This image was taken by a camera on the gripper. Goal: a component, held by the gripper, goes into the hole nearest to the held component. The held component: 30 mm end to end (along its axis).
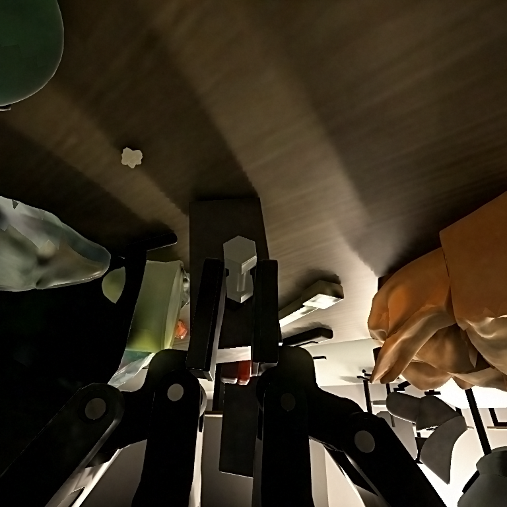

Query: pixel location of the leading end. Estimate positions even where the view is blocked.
(239, 290)
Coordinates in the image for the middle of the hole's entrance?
(233, 298)
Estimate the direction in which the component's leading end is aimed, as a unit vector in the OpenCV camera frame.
[-0.04, 0.54, 0.84]
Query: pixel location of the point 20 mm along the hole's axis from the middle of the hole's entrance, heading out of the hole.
(232, 280)
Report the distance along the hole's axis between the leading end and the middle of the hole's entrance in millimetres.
17.5 mm
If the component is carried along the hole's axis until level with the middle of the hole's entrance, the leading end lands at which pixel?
(239, 305)
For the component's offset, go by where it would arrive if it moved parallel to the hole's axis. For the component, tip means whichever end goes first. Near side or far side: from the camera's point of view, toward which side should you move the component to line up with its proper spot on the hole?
Far side
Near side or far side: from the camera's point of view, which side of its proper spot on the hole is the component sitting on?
Near side
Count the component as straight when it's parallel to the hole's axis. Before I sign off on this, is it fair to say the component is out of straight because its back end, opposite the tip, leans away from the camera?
Yes
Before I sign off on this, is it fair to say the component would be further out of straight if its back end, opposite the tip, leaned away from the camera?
Yes
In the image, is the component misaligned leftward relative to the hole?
No
